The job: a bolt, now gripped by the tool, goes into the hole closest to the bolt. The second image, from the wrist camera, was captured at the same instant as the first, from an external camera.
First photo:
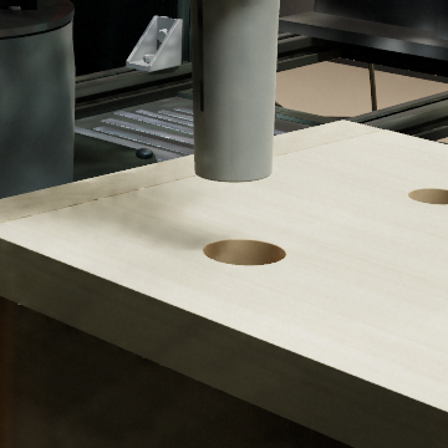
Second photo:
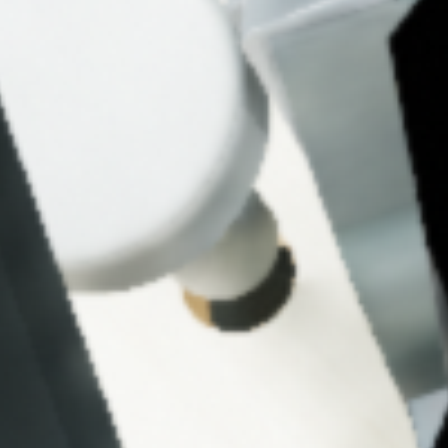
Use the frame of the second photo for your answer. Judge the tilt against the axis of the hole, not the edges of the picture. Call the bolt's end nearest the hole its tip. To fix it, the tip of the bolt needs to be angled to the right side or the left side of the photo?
It needs to be angled to the right side.
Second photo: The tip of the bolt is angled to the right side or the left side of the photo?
It is angled to the left side.
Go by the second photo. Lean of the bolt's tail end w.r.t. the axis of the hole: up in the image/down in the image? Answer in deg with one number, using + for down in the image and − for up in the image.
1
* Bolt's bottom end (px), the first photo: x=233, y=173
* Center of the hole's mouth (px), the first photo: x=244, y=252
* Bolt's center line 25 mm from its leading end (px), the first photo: x=234, y=39
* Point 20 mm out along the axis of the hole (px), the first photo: x=248, y=149
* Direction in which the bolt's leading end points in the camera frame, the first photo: [0.01, 0.96, 0.28]
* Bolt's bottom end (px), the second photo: x=223, y=243
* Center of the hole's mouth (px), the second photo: x=237, y=275
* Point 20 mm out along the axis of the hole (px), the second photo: x=190, y=233
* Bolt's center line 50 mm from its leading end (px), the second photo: x=87, y=112
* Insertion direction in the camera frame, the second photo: [0.33, 0.47, 0.82]
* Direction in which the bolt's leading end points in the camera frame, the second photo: [0.30, 0.45, 0.84]
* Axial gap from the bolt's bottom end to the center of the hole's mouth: 15.4 mm
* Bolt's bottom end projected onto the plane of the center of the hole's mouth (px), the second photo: x=257, y=274
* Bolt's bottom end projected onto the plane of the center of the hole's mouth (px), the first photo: x=230, y=251
